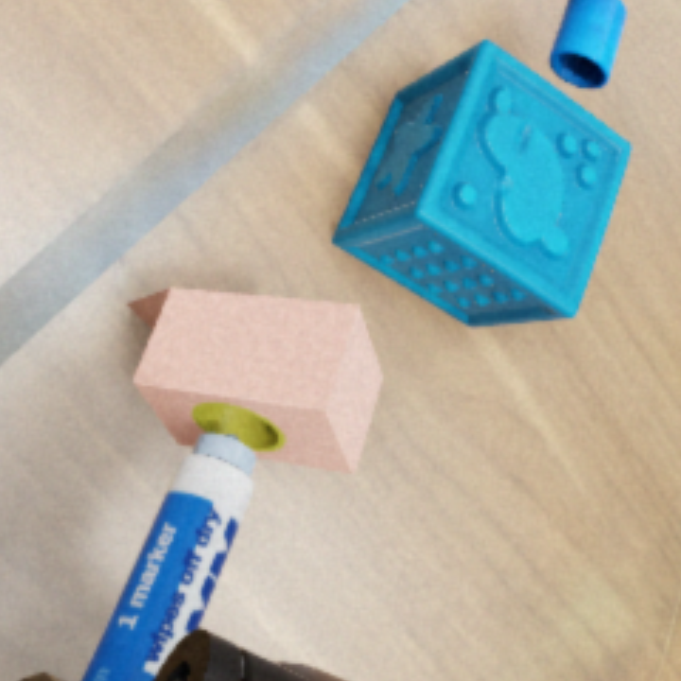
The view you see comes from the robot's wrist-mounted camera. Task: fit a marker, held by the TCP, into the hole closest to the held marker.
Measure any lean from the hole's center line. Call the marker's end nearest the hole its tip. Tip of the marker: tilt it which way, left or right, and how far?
2° to the left
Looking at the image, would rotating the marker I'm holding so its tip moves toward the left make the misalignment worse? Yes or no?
No
